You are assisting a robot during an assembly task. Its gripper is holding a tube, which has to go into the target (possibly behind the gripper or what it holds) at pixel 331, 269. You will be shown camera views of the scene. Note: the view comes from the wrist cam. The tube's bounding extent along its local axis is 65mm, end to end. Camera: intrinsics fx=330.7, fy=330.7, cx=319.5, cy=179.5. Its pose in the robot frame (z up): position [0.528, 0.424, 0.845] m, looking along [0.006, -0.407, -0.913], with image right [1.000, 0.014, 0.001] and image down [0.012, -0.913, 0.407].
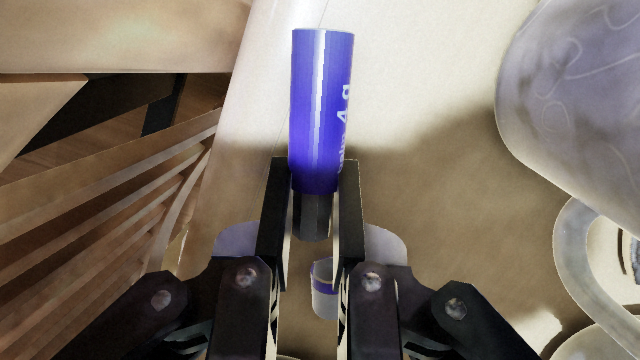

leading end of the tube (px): (311, 232)
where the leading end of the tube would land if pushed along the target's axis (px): (313, 292)

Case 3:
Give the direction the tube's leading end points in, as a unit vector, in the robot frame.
[-0.05, -1.00, 0.07]
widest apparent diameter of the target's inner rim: 36 px
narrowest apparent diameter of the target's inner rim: 23 px
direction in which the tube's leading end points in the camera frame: [-0.07, 0.94, 0.34]
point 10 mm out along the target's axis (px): (331, 249)

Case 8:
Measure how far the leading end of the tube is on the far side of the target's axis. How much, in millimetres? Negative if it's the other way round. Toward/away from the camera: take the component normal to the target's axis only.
-13.5

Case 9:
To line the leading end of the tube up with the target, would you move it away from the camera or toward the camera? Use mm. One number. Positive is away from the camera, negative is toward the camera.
+13.5

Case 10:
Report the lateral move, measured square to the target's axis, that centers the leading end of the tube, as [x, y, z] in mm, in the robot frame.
[7.4, 0.2, -13.5]
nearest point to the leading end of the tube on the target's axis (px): (331, 213)
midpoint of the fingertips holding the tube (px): (314, 177)

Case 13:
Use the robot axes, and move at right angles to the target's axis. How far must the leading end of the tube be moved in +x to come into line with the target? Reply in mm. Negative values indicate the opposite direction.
+7.4

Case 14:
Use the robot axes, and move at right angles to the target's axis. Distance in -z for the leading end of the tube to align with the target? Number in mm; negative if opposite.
+13.5

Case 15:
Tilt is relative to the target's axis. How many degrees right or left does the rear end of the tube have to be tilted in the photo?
5° left.

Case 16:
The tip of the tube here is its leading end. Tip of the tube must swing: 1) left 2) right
2

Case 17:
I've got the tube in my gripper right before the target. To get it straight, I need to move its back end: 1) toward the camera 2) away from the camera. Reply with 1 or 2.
1

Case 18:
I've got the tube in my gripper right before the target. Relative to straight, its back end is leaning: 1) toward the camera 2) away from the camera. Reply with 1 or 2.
2
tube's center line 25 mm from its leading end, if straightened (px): (308, 166)
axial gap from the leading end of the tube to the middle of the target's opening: 27.2 mm
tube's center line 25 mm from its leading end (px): (315, 164)
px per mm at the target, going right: 2.4
